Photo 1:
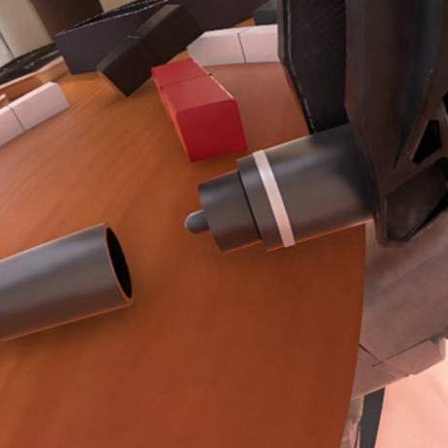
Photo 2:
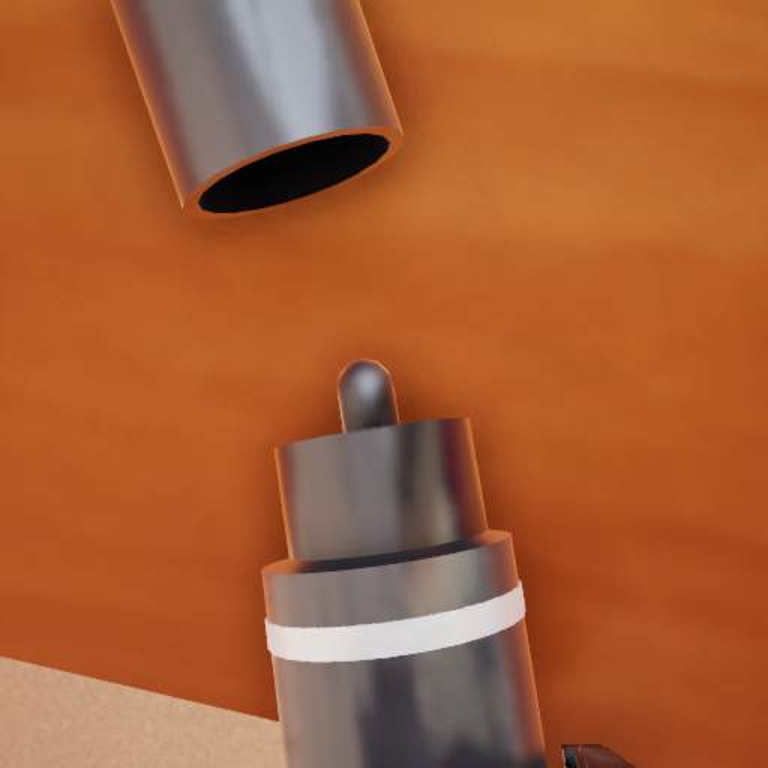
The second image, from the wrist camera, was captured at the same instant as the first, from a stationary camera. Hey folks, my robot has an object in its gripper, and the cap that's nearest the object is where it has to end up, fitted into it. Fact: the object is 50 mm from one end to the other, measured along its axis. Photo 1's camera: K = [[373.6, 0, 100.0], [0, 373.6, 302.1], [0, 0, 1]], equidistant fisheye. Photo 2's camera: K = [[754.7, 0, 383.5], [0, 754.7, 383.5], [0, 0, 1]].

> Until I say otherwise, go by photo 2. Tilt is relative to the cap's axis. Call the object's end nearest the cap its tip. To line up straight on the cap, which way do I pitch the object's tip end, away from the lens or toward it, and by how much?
Toward the lens, 9°
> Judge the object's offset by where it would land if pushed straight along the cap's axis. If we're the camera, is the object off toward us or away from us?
toward us
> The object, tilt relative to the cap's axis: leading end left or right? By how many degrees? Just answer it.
right, 11°
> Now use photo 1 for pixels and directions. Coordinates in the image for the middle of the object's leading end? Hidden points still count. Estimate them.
[185, 227]
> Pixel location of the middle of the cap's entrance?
[119, 262]
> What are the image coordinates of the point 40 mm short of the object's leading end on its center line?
[351, 174]
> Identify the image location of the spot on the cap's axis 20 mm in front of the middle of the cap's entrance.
[199, 238]
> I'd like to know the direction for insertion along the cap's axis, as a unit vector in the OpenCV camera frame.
[-0.92, 0.27, 0.27]
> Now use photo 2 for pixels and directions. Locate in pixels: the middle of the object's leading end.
[360, 359]
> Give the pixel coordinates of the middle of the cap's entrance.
[295, 175]
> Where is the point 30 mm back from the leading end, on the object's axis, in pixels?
[410, 717]
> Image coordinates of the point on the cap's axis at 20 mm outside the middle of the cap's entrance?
[366, 383]
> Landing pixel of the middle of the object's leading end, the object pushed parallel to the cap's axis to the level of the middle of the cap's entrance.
[294, 164]
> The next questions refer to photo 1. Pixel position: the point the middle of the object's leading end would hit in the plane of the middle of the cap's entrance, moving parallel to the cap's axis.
[113, 250]
